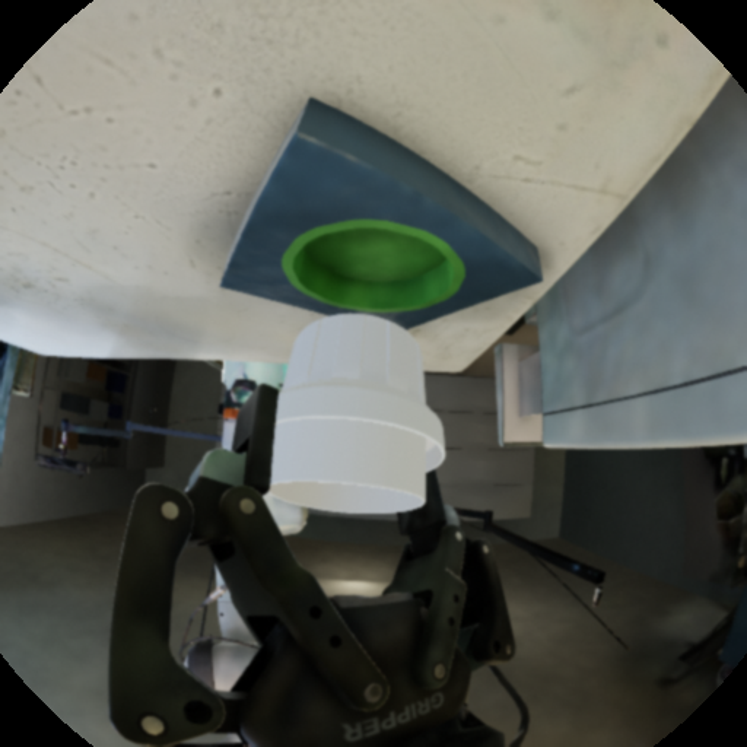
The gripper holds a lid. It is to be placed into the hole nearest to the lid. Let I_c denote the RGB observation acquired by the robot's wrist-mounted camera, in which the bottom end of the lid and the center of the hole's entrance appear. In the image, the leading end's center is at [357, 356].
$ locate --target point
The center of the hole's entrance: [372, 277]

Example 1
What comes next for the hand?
Swing the lid's tail end 21° to the far side, pivoting on its leading end. Move the lid 3.8 mm right and 31.9 mm to the near side. Then slide it straight in.

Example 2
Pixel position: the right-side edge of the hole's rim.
[451, 285]

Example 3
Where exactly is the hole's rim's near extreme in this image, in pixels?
[378, 228]

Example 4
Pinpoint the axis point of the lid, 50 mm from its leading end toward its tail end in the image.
[347, 463]

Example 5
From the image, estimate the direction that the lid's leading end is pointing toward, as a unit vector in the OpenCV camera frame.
[0.05, -0.83, 0.55]

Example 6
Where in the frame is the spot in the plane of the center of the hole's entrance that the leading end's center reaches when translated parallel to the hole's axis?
[361, 308]

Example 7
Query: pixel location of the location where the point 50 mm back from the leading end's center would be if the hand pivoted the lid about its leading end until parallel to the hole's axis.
[349, 468]
